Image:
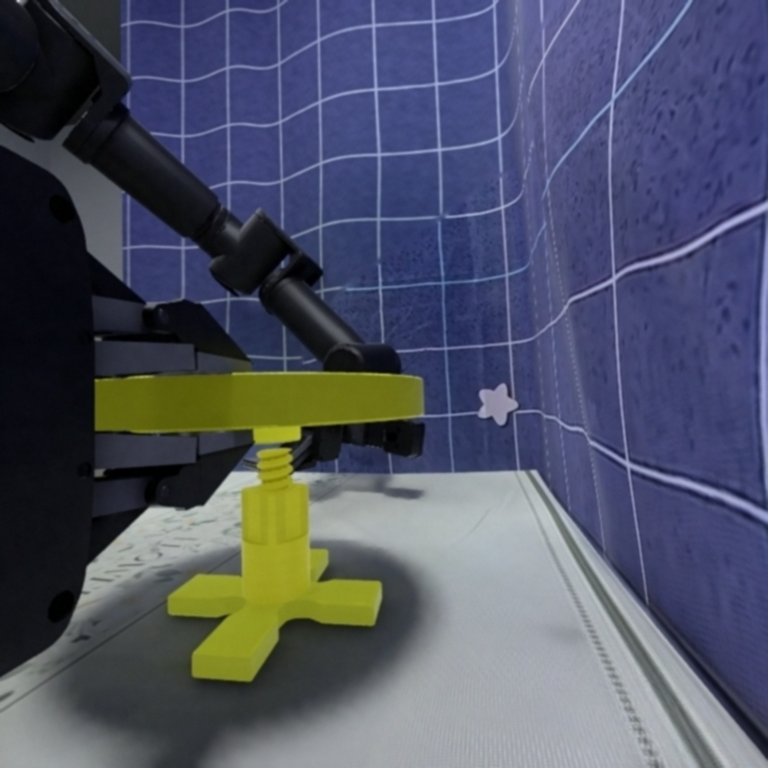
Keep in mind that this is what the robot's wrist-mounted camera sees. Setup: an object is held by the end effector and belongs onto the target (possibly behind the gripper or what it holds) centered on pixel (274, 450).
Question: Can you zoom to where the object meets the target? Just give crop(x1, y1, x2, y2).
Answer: crop(220, 360, 350, 490)
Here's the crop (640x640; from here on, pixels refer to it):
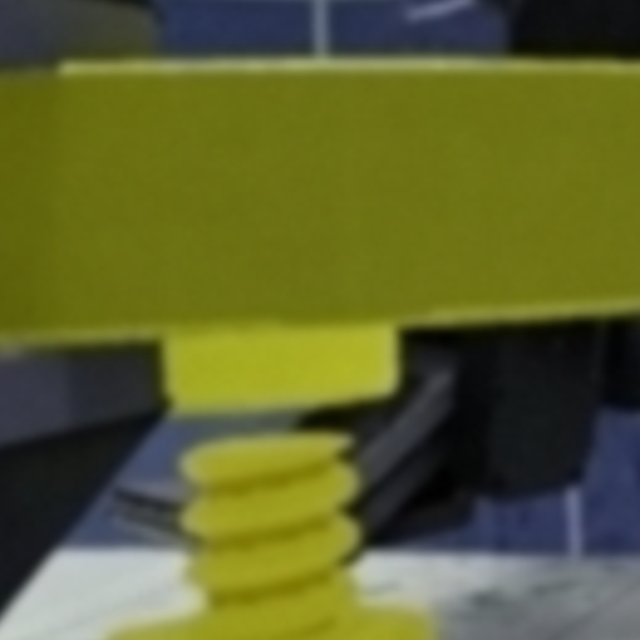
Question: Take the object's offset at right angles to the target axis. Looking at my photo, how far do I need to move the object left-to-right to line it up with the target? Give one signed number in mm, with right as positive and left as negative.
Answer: +4.9 mm
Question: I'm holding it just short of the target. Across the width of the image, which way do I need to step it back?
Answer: To the right.
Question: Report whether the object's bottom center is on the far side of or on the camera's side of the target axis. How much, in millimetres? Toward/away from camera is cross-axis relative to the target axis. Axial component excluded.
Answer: Hard to tell from this view: probably between 25.0 mm to the camera's side and 4.0 mm to the camera's side. A closer look or another angle would help.
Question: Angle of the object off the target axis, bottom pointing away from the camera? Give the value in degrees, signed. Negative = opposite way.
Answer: -1
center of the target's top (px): (268, 445)
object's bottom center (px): (227, 398)
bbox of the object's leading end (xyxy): [49, 382, 396, 416]
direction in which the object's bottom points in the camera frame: [0.03, 1.00, -0.05]
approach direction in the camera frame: [0.03, 1.00, -0.03]
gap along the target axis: 7.2 mm
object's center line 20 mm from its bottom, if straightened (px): (224, 236)
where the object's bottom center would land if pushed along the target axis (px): (228, 456)
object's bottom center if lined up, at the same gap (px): (267, 389)
